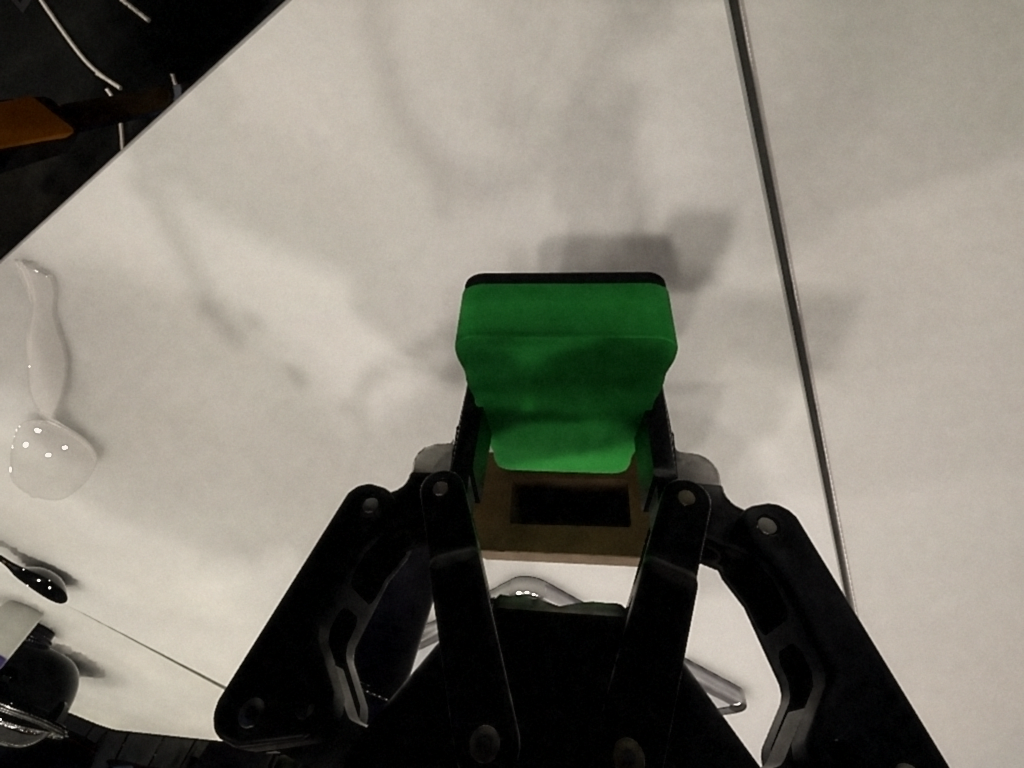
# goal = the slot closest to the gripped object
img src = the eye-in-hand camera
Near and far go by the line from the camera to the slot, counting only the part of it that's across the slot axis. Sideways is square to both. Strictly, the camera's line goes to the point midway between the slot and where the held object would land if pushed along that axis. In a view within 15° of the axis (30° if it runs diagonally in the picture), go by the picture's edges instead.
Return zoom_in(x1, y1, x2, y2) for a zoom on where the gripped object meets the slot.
zoom_in(340, 140, 740, 540)
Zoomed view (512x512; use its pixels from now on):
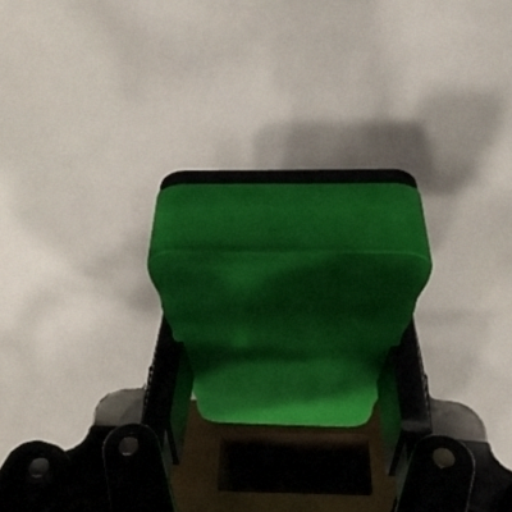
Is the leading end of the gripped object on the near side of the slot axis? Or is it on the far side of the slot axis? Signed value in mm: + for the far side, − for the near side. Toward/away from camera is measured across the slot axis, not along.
+15.4
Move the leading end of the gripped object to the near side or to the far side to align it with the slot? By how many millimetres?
15.4 mm to the near side
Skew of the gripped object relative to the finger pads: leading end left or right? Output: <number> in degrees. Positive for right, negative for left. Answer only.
0
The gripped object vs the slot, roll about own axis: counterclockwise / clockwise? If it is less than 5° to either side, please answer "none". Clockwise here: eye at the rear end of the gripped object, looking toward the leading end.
none
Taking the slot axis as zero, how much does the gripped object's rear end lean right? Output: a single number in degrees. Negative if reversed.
+9
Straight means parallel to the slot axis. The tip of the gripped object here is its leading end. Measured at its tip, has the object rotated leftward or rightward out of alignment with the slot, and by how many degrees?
Leftward, 9°
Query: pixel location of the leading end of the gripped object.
(283, 396)
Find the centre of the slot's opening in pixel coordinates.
(292, 462)
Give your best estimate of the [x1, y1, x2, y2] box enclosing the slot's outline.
[216, 433, 372, 495]
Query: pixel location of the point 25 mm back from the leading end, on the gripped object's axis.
(283, 367)
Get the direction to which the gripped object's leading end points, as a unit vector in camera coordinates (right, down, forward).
[0.09, 0.48, 0.87]
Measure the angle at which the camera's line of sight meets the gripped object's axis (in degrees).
21
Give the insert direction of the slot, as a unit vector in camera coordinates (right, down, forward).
[0.24, 0.45, 0.86]
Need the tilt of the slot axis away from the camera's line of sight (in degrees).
15
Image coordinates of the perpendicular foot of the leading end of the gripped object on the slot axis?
(282, 446)
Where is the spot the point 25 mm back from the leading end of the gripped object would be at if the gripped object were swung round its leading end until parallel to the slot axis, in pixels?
(271, 369)
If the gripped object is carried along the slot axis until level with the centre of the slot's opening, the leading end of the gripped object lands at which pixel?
(292, 416)
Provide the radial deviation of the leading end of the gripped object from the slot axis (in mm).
17.5
